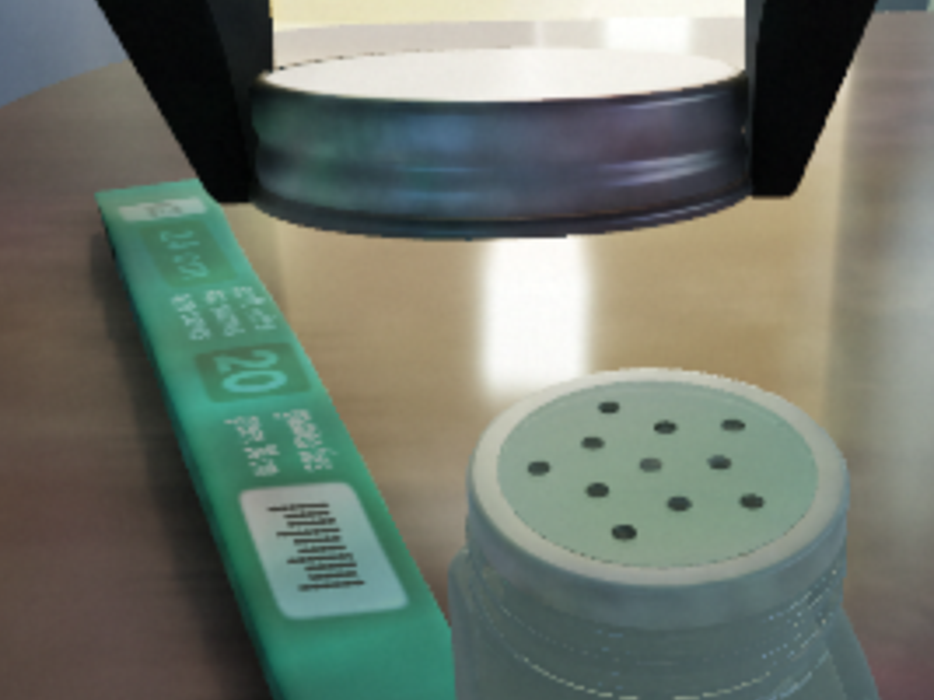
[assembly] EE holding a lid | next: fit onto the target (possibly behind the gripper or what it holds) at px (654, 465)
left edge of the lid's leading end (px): [252, 191]
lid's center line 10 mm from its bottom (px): [500, 76]
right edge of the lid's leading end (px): [755, 189]
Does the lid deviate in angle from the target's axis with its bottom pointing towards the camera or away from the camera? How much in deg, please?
14.5° towards
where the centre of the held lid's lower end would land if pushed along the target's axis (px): [513, 482]
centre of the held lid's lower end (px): [502, 190]
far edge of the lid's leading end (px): [512, 151]
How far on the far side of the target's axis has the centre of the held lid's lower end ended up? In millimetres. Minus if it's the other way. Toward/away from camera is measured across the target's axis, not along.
-3
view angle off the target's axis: 55.1°
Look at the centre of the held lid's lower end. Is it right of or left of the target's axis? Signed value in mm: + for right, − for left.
-14
